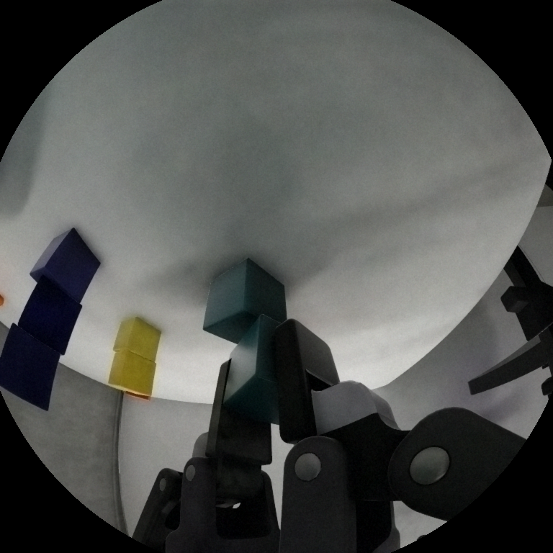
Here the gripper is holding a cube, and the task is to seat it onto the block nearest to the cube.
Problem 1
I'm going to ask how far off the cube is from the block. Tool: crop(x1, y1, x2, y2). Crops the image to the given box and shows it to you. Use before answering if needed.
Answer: crop(180, 260, 410, 490)
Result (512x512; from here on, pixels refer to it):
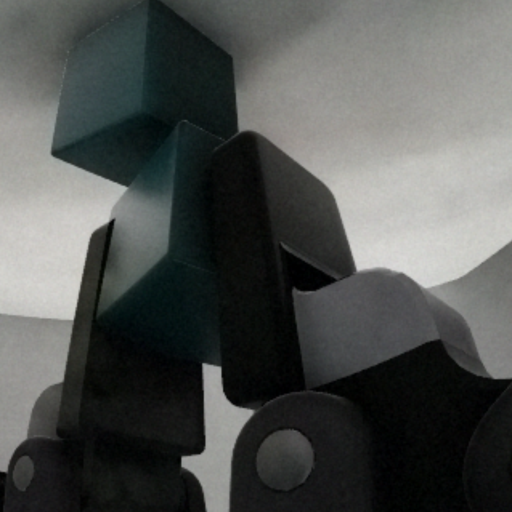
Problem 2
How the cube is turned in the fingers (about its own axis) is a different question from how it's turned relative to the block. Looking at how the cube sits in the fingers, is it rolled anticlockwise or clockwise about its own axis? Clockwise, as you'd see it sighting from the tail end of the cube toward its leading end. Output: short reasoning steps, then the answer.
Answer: Across its leading end, its midline runs from (142, 166) to (266, 220)
Square in the fingers, that would run from (154, 155) to (254, 229)
So it's rolled about 15° anticlockwise
Answer: Anticlockwise
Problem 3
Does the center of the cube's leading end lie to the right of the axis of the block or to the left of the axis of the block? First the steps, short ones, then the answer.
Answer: Leading end at (207, 196), block at (145, 162)
Gap along the axis ≈ 7.1 mm
Pushed straight on, it lands at (206, 159)
Its miss has a component of 61.6 px to the right
Scale that way ≈ 5.53 px/mm
Offset = 61.6 / 5.53 = 11.1 mm
Answer: Right
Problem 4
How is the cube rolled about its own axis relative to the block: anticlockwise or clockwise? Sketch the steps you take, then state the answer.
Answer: Across its leading end, its midline runs from (142, 166) to (266, 220)
Matched to the block, that would run from (157, 153) to (250, 231)
So it's rolled about 18° anticlockwise
Answer: Anticlockwise
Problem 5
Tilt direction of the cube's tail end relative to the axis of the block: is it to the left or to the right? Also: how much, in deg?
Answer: 3° left
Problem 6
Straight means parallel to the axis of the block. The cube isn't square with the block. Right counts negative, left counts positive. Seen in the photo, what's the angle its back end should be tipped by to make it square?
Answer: -3°
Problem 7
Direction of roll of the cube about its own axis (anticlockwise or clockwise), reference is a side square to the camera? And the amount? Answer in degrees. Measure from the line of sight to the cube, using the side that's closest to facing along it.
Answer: 32° clockwise
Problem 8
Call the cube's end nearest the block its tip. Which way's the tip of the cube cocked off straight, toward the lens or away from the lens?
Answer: Away
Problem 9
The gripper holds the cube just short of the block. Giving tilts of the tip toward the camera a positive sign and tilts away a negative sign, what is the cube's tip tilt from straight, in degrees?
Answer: -23°
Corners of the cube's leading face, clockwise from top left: (181, 116), (311, 179), (227, 254), (110, 207)
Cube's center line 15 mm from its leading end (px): (207, 266)
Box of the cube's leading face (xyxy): [110, 116, 311, 254]
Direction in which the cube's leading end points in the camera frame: [-0.01, -0.45, 0.89]
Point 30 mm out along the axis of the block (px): (142, 327)
